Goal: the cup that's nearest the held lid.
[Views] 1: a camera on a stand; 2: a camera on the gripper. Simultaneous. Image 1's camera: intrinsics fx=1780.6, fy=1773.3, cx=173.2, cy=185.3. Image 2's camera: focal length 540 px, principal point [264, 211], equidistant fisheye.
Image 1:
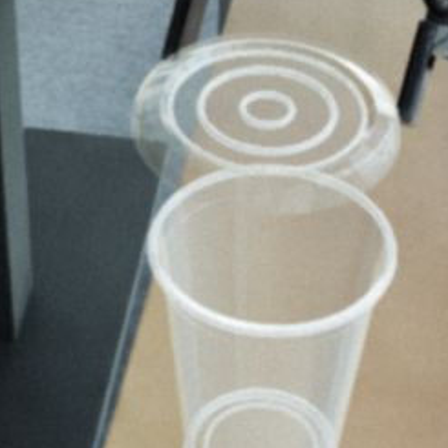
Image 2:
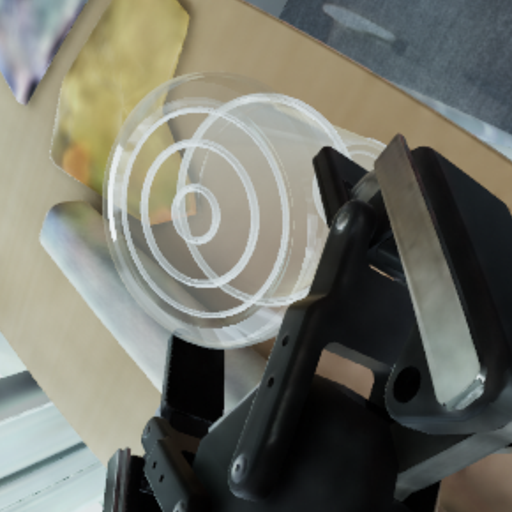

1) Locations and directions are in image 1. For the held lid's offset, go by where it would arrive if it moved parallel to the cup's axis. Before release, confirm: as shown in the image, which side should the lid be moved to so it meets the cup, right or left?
Right
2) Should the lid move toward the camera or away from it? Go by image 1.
toward
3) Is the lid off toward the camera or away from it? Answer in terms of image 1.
away
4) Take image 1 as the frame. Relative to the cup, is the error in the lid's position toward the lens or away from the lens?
Away from the lens
